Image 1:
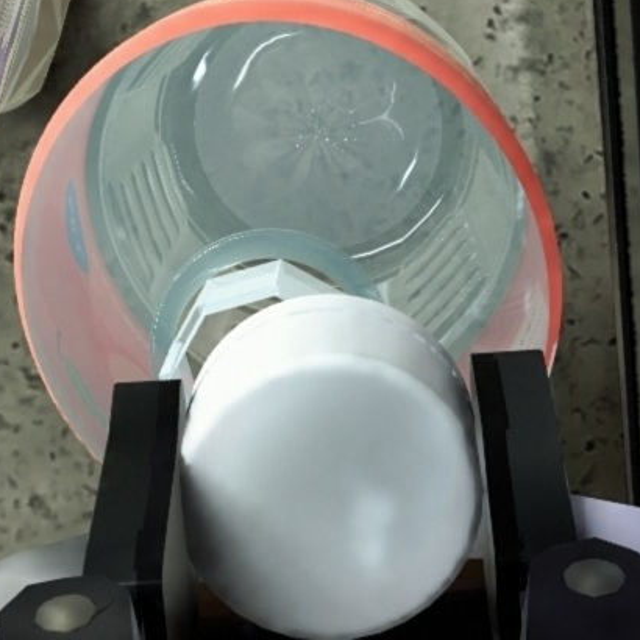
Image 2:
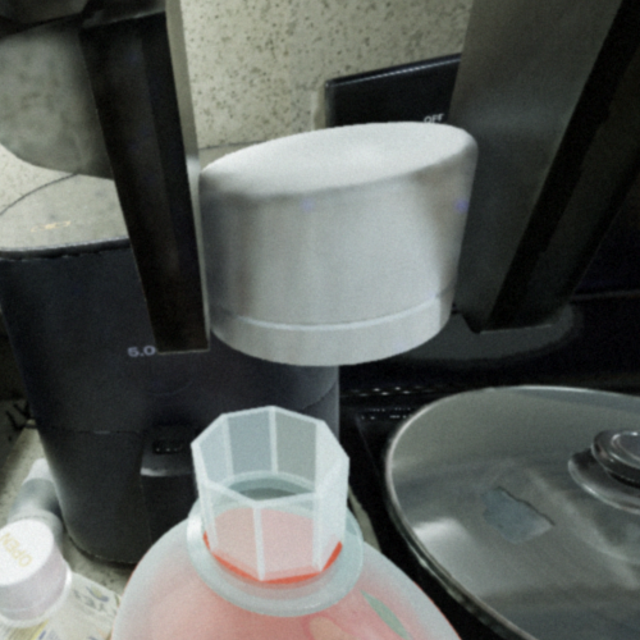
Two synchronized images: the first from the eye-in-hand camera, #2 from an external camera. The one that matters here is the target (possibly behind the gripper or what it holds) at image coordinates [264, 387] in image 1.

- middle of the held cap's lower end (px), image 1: [330, 431]
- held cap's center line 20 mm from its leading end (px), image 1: [325, 501]
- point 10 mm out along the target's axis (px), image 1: [261, 408]
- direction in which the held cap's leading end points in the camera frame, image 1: [0.03, -0.21, 0.98]
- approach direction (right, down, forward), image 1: [0.01, -0.14, 0.99]
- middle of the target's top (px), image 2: [265, 450]
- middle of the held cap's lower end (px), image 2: [317, 304]
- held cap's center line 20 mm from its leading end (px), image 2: [318, 155]
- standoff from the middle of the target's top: 26 mm
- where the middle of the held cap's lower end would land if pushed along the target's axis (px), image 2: [316, 445]
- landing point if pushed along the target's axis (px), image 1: [332, 375]
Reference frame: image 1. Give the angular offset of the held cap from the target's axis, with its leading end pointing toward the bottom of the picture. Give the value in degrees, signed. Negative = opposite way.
-4.4
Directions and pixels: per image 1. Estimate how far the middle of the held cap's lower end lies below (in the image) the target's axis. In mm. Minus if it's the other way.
-2
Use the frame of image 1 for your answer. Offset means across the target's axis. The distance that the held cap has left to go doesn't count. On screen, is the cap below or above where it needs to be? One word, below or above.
above
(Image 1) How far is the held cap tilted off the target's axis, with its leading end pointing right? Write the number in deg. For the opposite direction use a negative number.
1.0
